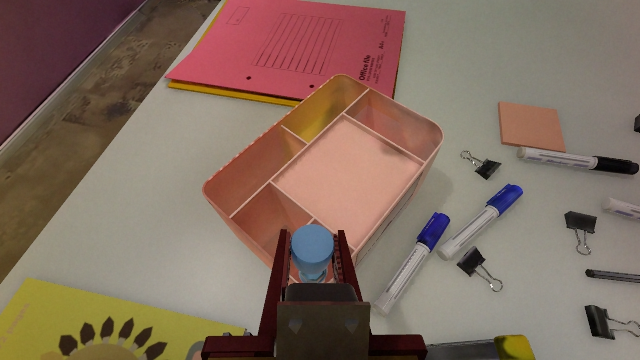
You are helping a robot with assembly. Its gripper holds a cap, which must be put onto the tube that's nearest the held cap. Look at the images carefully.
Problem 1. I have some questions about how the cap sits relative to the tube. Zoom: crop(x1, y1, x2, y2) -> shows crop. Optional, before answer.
crop(270, 230, 370, 330)
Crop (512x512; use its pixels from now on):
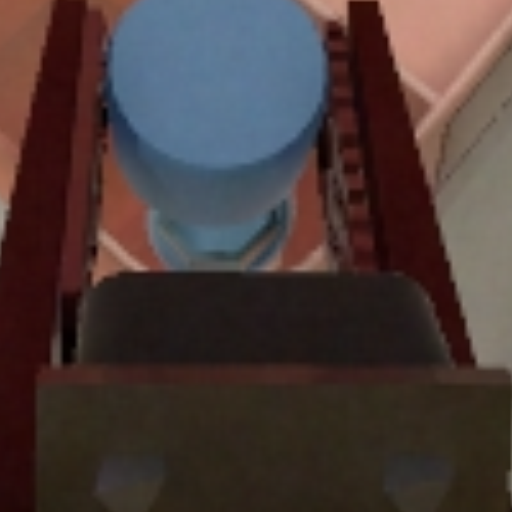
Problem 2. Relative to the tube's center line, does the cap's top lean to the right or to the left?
Right
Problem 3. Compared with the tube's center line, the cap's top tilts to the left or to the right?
Right
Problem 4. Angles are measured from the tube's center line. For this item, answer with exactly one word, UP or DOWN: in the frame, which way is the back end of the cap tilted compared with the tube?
UP
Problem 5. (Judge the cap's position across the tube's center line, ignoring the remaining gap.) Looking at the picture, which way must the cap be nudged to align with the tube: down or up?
Up
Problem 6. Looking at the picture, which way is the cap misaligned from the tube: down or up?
Down
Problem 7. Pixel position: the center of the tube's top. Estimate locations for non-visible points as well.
(217, 196)
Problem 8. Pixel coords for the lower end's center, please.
(210, 137)
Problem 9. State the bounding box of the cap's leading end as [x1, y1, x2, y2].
[114, 50, 306, 231]
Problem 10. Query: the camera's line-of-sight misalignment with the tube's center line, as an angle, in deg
13°
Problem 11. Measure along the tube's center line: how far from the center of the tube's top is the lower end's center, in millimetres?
Can't tell exactly from nearly end-on: probably 35 to 60 mm. A side view would settle it.
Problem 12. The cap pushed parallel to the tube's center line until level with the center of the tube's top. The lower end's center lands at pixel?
(226, 212)
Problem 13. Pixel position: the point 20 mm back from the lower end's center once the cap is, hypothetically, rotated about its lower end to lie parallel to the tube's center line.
(201, 91)
